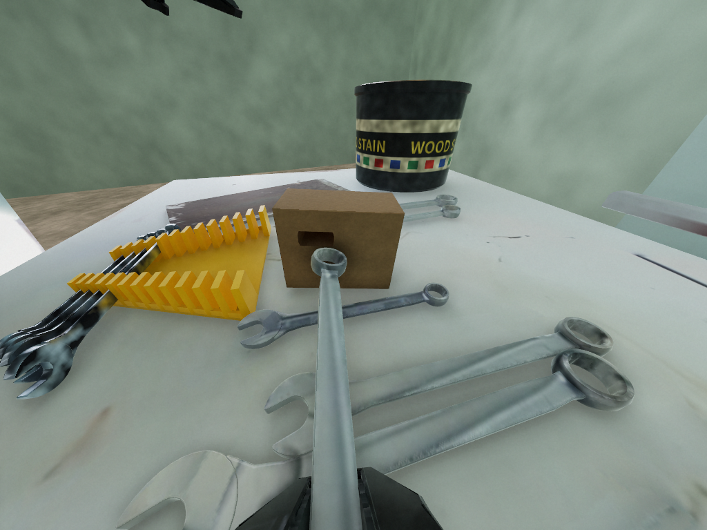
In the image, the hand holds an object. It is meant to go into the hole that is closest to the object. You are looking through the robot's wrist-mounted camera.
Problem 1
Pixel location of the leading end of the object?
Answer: (328, 253)
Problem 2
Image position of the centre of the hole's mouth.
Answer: (316, 239)
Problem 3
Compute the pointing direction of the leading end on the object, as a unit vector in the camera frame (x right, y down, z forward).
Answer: [-0.11, -0.57, 0.82]
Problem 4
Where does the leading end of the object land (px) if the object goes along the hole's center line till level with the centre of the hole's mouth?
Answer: (329, 250)
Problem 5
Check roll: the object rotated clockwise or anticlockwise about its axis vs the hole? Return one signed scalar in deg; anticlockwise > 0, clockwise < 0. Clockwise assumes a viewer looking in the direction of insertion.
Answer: -10.7
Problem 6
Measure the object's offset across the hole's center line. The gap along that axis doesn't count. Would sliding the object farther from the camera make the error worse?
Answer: Yes
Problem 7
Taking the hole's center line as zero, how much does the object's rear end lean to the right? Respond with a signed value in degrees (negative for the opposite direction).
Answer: 3.7
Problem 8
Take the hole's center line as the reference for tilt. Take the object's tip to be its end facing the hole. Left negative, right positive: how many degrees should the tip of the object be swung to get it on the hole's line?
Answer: 3.7°
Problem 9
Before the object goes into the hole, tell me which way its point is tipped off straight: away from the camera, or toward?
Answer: Away
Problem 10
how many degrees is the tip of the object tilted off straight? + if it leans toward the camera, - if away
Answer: -2.2°
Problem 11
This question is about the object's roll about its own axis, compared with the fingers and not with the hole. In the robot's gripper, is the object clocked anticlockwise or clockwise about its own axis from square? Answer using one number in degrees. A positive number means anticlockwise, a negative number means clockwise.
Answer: -14.0
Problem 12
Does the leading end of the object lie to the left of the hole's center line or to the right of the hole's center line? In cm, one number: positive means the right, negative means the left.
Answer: 0.79
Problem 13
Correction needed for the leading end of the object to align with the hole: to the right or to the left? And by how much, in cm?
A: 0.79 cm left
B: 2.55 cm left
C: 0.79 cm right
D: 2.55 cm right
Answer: A
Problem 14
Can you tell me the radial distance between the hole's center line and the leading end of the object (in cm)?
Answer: 0.97 cm
